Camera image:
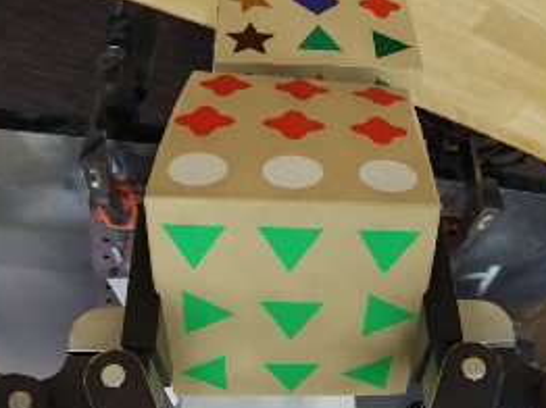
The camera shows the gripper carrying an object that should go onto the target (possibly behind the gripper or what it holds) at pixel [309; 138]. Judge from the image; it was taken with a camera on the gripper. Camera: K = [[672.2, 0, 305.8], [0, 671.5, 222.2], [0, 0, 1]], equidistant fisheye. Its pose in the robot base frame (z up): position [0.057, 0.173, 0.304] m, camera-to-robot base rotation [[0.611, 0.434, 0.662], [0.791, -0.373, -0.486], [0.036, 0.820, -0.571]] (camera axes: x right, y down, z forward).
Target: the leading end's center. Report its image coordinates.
(289, 170)
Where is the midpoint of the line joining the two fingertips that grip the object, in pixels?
(289, 213)
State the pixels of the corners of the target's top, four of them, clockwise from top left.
(211, 61), (426, 72), (386, 199), (213, 194)
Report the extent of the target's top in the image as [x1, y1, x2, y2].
[211, 61, 426, 199]
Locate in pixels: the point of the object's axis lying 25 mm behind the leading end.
(291, 224)
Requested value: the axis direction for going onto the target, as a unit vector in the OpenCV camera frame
[-0.04, -0.82, 0.57]
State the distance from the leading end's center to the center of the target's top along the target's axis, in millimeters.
14.8
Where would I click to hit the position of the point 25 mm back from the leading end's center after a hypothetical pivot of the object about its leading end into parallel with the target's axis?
(291, 247)
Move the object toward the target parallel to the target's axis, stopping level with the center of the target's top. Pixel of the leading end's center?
(288, 131)
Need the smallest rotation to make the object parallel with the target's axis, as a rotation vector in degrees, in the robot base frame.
[12, 15, 0]
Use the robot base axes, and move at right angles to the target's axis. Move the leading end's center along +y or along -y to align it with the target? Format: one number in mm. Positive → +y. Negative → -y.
+2.8
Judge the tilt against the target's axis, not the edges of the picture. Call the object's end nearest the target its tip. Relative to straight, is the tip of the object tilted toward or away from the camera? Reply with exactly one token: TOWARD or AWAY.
AWAY
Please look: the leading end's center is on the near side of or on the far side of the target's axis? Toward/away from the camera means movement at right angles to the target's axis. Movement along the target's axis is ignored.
Near side
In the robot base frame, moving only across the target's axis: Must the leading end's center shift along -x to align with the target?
No
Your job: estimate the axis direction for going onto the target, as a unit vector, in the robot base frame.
[0.00, 0.00, -1.00]
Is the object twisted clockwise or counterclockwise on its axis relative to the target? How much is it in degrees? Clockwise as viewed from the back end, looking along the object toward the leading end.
1.2° clockwise
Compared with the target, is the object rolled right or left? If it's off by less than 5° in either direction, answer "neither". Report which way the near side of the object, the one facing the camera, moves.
neither
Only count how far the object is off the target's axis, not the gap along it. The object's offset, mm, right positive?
-6.2 mm
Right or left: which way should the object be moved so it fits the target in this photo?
right
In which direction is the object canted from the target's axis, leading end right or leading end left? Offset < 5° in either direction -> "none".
none
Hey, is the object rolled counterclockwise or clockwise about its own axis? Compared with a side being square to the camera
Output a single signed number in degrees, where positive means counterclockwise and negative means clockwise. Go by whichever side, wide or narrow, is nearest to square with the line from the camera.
-6.9
